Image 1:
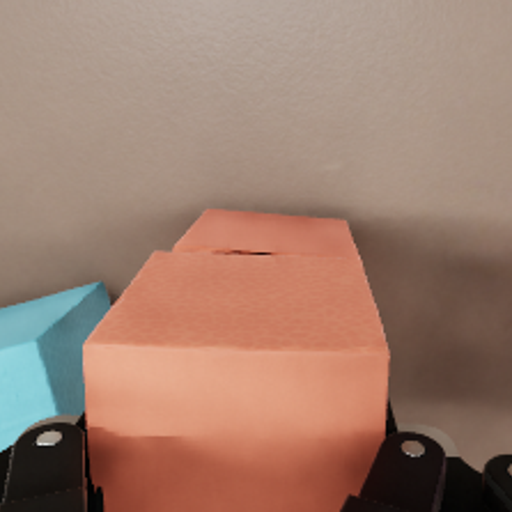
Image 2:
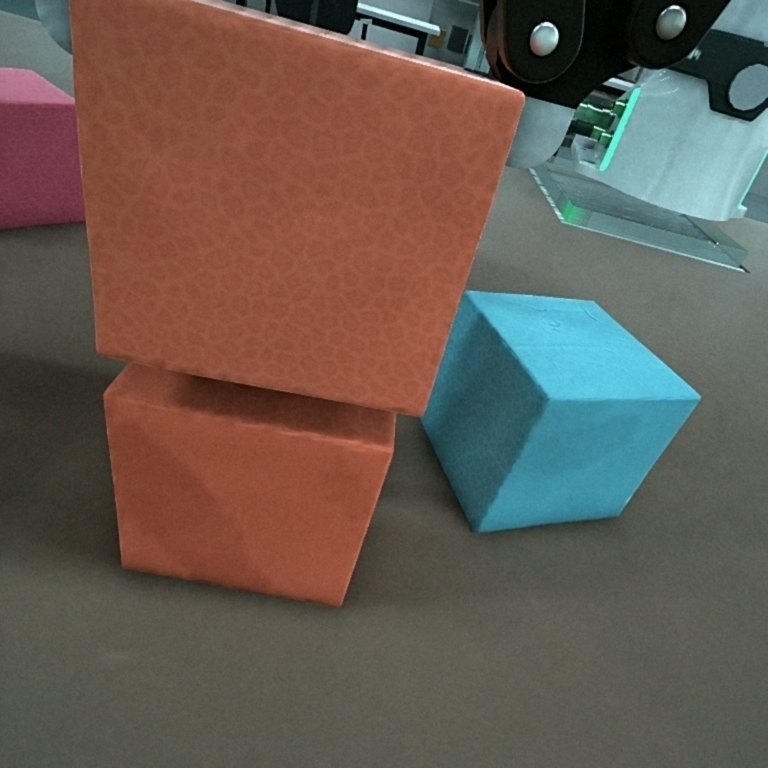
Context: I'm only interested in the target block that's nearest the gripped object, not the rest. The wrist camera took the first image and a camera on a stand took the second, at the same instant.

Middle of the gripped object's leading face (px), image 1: (257, 346)
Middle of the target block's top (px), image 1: (257, 348)
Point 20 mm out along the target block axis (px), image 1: (251, 379)
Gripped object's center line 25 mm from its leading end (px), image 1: (249, 393)
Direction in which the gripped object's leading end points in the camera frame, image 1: [0.00, -0.14, 0.99]
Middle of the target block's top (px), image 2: (285, 342)
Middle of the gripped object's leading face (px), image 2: (284, 320)
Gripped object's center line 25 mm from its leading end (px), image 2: (300, 215)
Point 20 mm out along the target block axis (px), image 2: (296, 270)
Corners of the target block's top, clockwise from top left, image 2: (207, 262), (405, 311), (395, 455), (102, 390)
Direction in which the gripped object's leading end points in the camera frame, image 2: [-0.23, 0.82, 0.53]
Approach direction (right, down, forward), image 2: [-0.23, 0.78, 0.58]
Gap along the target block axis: 9.3 mm
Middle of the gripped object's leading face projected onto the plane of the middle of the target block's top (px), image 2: (280, 353)
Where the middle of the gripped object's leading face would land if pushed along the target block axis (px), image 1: (260, 333)

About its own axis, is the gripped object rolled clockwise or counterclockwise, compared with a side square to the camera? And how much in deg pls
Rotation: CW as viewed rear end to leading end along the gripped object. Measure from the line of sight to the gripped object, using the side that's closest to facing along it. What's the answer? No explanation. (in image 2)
Clockwise, 3°

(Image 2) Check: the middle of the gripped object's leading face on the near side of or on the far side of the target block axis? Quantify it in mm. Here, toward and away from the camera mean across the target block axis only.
Near side, 4.9 mm

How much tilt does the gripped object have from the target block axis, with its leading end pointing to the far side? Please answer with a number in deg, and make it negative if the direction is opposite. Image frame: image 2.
-3

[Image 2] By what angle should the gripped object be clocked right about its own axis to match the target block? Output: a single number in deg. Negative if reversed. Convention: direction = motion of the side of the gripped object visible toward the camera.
-5

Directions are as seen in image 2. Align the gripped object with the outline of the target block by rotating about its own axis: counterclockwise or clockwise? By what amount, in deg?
Clockwise, 5°
